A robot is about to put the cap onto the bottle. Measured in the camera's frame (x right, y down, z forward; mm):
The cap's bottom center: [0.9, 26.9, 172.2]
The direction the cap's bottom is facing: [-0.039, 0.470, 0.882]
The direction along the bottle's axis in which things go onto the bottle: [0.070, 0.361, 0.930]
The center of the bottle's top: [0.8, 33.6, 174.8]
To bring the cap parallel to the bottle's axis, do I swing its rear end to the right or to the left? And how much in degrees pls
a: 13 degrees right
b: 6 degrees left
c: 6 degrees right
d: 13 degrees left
b

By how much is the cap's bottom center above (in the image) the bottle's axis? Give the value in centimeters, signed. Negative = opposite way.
0.52

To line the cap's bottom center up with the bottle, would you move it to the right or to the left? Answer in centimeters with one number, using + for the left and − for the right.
0.05

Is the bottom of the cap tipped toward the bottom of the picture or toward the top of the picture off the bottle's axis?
down
